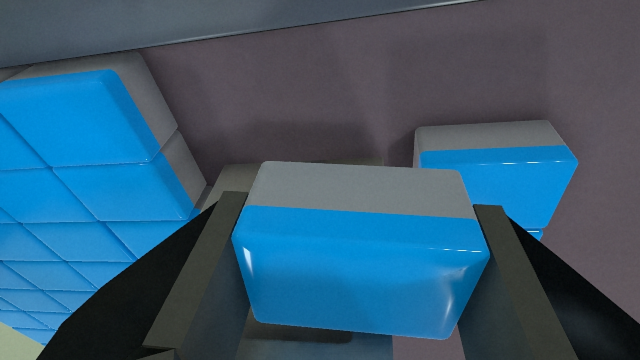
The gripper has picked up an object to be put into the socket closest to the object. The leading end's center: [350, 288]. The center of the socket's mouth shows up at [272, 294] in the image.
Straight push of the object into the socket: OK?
Not yet. Tilt the object's rear end 8° left, pivoting on its leading end. Shift the object 23.3 mm left and 12.3 mm to the far side. Then push it straight in.
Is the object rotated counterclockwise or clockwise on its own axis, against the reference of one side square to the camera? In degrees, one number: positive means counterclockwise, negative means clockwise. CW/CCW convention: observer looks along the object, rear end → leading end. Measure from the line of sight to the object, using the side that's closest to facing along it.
2
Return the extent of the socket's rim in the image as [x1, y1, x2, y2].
[181, 256, 355, 345]
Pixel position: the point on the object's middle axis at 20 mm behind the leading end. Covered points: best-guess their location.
[354, 244]
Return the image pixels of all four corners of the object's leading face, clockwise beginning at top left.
[276, 246], [431, 258], [448, 343], [255, 324]
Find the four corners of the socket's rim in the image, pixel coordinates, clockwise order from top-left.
[214, 256], [355, 257], [351, 345], [181, 334]
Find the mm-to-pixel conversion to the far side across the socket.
2.7
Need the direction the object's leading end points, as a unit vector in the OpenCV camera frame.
[0.02, 0.78, 0.63]
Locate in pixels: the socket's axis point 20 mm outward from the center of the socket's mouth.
[255, 259]
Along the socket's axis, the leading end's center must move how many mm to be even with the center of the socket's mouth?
7.1 mm
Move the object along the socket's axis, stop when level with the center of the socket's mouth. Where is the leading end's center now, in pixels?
[352, 300]
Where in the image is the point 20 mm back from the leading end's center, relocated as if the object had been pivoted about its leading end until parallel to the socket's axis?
[343, 248]
